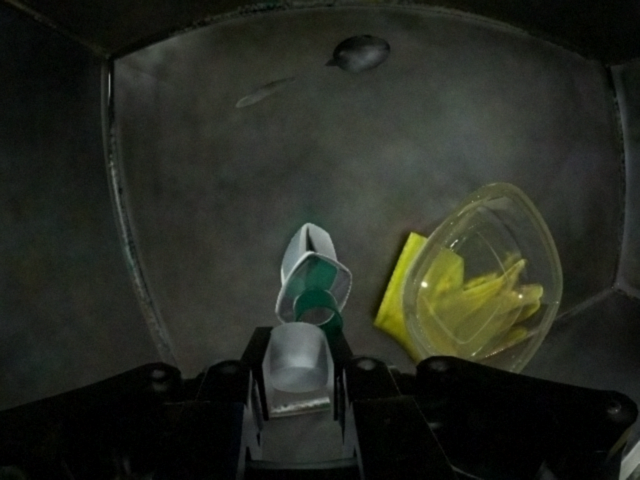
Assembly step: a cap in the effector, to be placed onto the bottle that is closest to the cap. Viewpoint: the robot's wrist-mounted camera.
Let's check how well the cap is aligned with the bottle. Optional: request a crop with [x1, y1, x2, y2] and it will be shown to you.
[230, 270, 370, 410]
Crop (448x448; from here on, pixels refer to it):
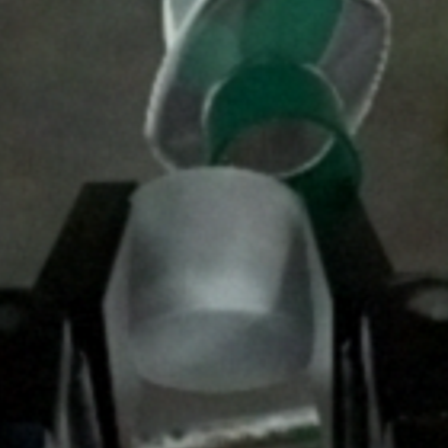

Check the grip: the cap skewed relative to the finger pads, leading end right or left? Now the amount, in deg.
0°

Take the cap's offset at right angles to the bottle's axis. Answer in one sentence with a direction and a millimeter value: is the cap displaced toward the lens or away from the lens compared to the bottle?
It is displaced 1.1 mm away from the lens.

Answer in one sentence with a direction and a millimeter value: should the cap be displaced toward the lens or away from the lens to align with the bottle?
It should be displaced 1.1 mm toward the lens.

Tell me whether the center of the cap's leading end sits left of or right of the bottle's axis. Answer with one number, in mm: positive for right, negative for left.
-9.5

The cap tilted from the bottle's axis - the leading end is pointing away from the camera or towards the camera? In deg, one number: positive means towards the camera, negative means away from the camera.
23

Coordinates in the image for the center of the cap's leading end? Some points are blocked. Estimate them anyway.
(213, 221)

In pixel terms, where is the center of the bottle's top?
(284, 180)

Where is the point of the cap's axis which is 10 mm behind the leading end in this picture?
(216, 290)

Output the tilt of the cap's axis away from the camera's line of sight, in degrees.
56

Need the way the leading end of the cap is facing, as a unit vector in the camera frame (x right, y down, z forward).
[-0.09, -0.58, 0.81]

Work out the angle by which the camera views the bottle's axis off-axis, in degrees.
31

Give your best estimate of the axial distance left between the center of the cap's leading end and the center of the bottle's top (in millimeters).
6.5

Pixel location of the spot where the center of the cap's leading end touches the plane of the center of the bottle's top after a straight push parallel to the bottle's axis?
(212, 194)

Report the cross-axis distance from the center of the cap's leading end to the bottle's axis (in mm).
9.6
